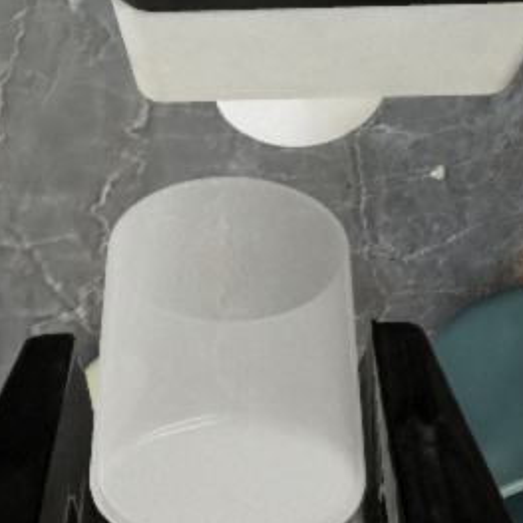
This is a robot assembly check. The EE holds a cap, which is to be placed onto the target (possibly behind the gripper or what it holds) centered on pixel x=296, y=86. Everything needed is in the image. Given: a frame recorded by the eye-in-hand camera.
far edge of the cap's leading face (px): (232, 324)
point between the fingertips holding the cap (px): (226, 381)
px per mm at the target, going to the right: 8.0
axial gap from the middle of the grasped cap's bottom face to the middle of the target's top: 30.2 mm
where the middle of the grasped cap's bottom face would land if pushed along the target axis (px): (230, 84)
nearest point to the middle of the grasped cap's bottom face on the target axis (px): (307, 257)
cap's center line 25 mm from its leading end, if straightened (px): (226, 449)
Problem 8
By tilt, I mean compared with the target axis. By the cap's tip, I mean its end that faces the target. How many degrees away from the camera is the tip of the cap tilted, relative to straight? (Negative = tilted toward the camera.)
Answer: -8°
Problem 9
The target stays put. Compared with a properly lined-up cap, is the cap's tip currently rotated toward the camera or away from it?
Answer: The tip is rotated 8° toward the camera.
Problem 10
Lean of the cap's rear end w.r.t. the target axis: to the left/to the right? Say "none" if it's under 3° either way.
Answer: none
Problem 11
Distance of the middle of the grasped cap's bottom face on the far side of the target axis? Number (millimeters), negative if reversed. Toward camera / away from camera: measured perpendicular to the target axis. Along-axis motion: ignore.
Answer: -0.6
